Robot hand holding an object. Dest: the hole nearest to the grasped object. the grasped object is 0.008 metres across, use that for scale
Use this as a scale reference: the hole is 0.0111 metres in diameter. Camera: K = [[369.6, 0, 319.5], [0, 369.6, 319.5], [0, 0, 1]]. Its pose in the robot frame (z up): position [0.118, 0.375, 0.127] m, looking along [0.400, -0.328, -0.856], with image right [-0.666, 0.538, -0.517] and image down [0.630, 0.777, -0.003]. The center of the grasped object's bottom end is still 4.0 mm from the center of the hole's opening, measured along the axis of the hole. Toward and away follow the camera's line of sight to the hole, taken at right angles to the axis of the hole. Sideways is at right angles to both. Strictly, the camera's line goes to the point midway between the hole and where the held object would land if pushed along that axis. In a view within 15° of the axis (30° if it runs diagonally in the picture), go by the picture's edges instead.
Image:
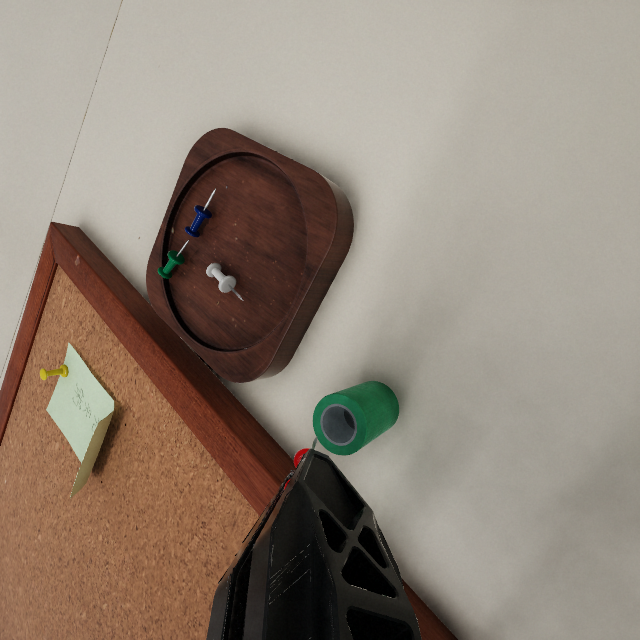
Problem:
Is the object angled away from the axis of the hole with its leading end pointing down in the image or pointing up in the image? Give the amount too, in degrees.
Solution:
24° up

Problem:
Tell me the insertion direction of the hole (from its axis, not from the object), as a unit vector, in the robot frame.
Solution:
[0.00, 0.00, -1.00]

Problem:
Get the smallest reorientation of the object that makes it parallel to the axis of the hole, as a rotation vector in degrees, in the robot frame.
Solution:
[25, 4, 0]

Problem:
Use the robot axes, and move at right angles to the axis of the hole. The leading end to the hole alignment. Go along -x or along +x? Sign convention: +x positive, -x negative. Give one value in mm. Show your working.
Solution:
Move down in the image ≈ -0.1 mm, along [0.15, 0.99, 0.00]
Move farther from the camera ≈ -5.9 mm, along [0.99, -0.15, 0.00]
x: -0.1 × 0.15 + -5.9 × 0.99 = -5.9 mm
Answer: -5.9

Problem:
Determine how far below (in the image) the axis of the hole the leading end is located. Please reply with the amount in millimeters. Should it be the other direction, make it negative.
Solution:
+0.1

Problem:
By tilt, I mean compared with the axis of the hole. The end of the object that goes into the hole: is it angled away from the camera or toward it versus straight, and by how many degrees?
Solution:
Away from the camera, 8°

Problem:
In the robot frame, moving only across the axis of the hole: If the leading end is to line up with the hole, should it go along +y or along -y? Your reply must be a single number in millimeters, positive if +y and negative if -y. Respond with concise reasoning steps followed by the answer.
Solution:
Move down in the image ≈ -0.1 mm, along [0.15, 0.99, 0.00]
Move farther from the camera ≈ -5.9 mm, along [0.99, -0.15, 0.00]
y: -0.1 × 0.99 + -5.9 × -0.15 = 0.8 mm
Answer: +0.8

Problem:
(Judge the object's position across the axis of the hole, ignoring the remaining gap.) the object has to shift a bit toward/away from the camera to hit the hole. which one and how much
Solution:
toward, 5.9 mm

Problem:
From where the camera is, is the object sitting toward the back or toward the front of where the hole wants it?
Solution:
back

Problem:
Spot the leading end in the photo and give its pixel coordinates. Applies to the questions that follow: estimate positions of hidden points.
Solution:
(317, 435)

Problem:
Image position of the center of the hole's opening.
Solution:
(338, 424)

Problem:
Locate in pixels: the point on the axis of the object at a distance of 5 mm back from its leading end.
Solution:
(313, 446)

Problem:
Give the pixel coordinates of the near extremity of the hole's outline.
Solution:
(352, 417)

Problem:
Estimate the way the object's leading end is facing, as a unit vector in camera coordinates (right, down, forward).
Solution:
[0.19, -0.29, 0.94]

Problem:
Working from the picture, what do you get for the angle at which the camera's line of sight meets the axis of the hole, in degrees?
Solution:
32

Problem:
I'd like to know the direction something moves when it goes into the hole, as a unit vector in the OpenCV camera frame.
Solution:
[0.52, 0.00, 0.86]

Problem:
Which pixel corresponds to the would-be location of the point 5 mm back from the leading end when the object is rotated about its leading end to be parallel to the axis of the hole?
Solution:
(307, 440)

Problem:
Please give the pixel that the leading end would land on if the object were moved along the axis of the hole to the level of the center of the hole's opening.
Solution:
(323, 432)
